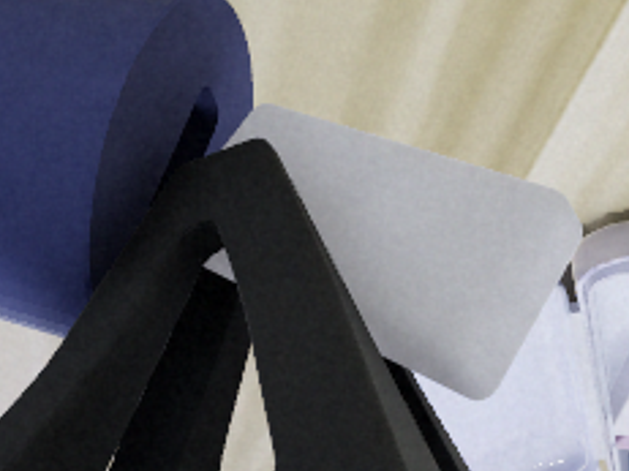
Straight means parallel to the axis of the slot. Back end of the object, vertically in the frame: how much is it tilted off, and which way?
6.0°, down
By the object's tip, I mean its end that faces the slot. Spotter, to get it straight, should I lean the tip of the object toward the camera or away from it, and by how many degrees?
Toward the camera, 26.3°
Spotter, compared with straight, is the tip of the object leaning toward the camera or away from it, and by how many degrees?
Away from the camera, 26.3°
